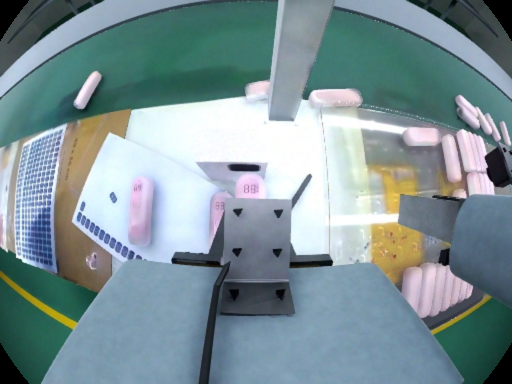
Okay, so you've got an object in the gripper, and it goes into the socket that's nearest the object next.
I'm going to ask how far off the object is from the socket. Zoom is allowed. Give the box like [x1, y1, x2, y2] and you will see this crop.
[190, 120, 290, 220]
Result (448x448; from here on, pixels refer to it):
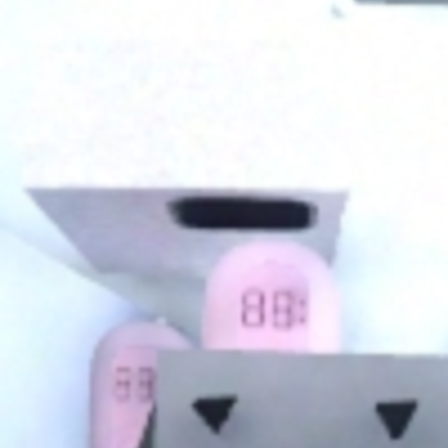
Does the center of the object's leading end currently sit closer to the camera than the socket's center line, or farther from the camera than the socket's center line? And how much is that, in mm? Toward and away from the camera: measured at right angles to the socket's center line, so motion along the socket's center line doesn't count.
Unclear from this view: somewhere between 7.0 mm closer and 8.0 mm farther. I'd look again from closer, or from another side.
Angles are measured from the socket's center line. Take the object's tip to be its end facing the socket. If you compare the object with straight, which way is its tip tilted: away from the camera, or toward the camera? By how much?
Away from the camera, 8 degrees
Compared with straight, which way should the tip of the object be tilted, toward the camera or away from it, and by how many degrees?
Toward the camera, 8°
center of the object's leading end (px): [272, 250]
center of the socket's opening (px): [243, 215]
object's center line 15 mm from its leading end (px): [270, 311]
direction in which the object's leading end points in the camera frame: [0.02, -0.95, 0.30]
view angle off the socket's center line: 74 deg
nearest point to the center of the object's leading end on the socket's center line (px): [242, 247]
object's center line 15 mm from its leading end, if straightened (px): [270, 314]
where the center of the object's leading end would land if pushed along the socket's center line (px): [273, 218]
